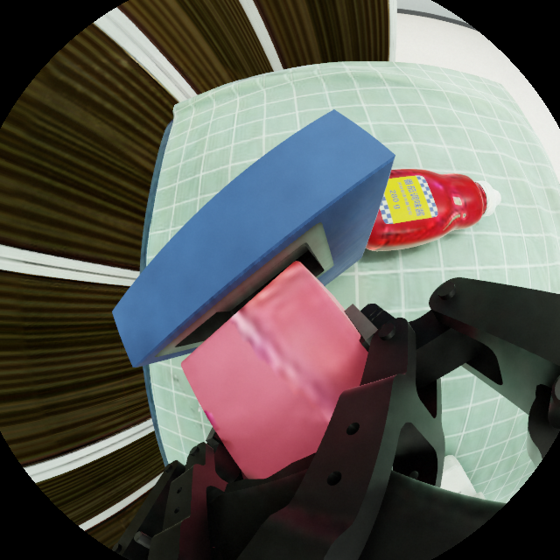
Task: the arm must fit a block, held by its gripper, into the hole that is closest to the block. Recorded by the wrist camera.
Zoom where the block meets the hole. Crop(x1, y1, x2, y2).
crop(80, 120, 380, 420)
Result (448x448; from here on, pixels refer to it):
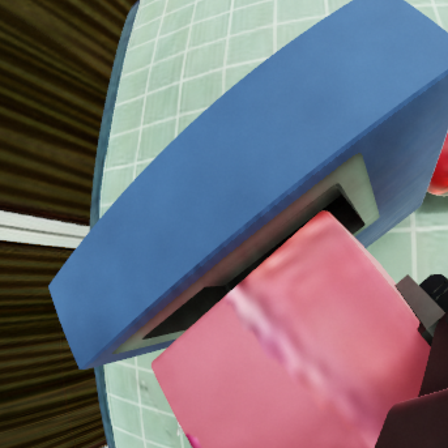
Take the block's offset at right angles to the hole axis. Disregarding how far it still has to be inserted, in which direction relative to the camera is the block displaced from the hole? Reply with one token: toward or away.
away
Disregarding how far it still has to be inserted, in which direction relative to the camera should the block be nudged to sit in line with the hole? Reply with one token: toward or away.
toward
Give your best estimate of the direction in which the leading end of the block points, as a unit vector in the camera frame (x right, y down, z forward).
[-0.55, -0.72, 0.42]
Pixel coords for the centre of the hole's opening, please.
(273, 273)
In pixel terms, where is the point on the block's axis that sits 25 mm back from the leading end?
(318, 362)
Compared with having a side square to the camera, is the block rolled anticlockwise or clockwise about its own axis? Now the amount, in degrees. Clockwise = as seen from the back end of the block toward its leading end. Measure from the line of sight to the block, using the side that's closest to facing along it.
20 degrees anticlockwise
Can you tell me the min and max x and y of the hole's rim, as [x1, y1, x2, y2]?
[139, 181, 365, 340]
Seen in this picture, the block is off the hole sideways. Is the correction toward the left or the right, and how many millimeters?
Toward the right, 4.3 mm
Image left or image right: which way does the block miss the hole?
Image left
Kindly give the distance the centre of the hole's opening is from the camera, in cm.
11.5 cm
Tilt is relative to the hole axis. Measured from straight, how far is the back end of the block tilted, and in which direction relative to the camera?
11°, toward the camera
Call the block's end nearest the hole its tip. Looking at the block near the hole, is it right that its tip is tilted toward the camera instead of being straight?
No
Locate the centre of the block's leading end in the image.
(279, 304)
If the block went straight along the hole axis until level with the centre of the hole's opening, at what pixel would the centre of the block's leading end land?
(264, 281)
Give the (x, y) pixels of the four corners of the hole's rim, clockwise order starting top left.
(139, 340), (338, 181), (365, 224), (243, 315)
